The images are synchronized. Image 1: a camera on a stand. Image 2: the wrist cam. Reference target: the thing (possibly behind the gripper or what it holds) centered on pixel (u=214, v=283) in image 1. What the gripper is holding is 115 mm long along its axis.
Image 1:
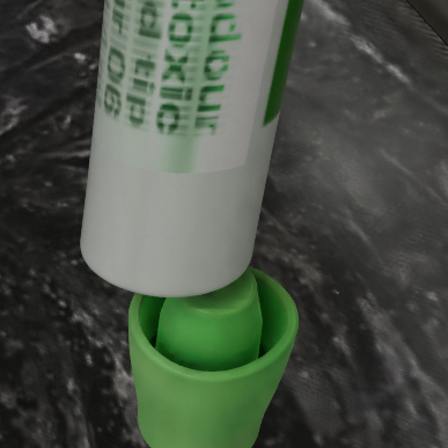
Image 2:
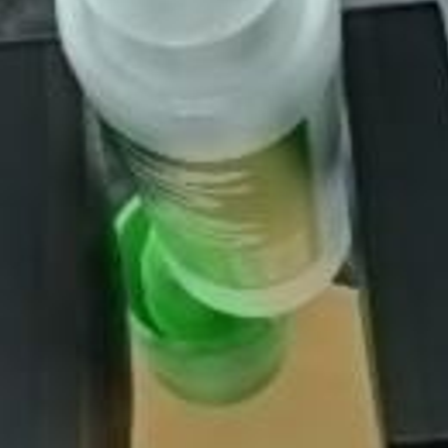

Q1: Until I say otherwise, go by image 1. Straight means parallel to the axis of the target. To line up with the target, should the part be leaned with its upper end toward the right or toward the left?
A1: Its upper end should be leaned toward the left.
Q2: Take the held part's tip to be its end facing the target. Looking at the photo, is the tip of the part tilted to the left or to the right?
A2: To the left.
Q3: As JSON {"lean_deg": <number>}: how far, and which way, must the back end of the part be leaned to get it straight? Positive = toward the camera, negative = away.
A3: {"lean_deg": 11}
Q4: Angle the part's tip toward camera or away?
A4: away
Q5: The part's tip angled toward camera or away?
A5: toward
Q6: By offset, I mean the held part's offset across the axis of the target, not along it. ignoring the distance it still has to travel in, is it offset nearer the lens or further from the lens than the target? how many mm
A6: further from the lens, 1.4 mm
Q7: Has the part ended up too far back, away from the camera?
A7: Yes
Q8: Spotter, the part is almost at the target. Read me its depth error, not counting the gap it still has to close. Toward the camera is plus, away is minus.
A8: -1.4 mm
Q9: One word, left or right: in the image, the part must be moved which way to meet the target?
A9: right
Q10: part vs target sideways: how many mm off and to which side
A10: 5.7 mm, left
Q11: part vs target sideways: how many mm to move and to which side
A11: 5.7 mm, right
